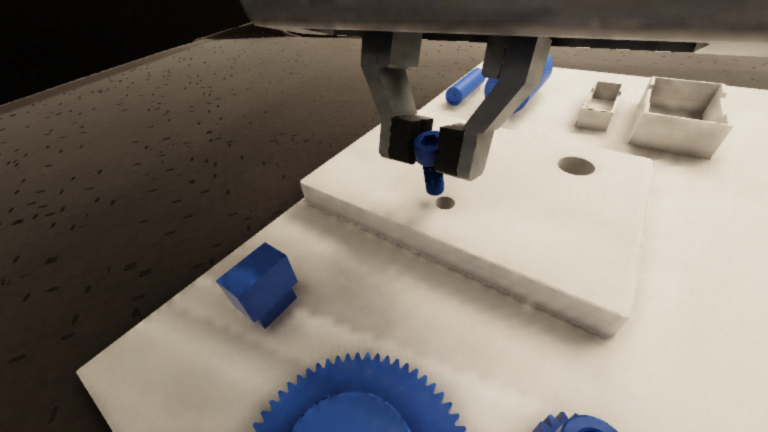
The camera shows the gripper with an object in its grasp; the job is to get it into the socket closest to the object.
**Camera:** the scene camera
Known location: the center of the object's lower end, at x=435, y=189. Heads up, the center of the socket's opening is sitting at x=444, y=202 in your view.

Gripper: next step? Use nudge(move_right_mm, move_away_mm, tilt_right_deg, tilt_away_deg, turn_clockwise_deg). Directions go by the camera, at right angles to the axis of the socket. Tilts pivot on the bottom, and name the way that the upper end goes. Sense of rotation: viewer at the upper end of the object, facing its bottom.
nudge(4.6, -2.3, 6, 10, 0)

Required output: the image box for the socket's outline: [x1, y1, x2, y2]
[434, 196, 454, 209]

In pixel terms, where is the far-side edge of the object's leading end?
x=435, y=183

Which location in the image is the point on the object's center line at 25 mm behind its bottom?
x=430, y=147

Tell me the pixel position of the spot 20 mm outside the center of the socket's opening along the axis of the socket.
x=447, y=166

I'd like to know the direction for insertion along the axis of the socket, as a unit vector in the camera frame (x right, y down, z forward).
[0.08, 0.74, 0.67]

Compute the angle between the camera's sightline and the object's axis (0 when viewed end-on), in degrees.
43°

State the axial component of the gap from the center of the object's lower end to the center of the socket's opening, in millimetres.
5.5 mm

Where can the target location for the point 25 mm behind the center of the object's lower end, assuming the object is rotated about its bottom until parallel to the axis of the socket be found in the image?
x=437, y=140

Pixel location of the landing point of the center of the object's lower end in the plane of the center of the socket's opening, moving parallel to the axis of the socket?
x=434, y=199
